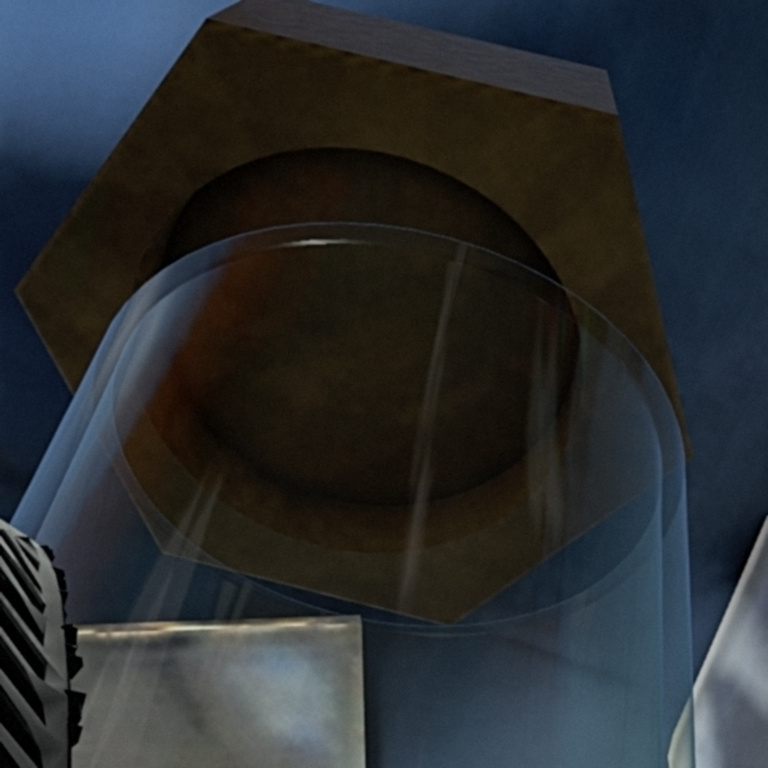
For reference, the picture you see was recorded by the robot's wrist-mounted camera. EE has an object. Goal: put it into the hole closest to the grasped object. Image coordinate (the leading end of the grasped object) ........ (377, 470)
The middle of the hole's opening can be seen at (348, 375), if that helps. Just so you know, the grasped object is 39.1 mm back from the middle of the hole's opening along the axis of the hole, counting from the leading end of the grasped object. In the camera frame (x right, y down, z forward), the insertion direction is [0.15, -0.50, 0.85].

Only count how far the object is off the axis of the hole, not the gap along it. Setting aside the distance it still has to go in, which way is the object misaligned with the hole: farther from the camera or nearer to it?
Nearer
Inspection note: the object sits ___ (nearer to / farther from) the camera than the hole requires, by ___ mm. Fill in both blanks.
Nearer to, 12.2 mm
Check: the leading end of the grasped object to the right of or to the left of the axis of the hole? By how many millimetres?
Right, 8.4 mm
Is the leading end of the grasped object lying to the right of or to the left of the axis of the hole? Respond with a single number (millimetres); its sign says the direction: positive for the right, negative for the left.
8.4
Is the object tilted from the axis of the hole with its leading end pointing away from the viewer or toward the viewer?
Toward
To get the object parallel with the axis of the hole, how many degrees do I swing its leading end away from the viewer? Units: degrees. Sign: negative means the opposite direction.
12
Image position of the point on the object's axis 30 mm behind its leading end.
(328, 686)
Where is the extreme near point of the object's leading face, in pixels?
(467, 240)
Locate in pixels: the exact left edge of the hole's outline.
(129, 303)
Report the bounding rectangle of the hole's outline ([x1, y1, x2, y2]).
[127, 147, 582, 552]
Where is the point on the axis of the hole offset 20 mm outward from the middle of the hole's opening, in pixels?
(323, 440)
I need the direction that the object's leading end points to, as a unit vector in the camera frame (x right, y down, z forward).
[0.17, -0.68, 0.72]
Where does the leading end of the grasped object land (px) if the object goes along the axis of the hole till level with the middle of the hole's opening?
(416, 330)
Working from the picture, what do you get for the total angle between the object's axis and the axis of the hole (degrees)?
13°
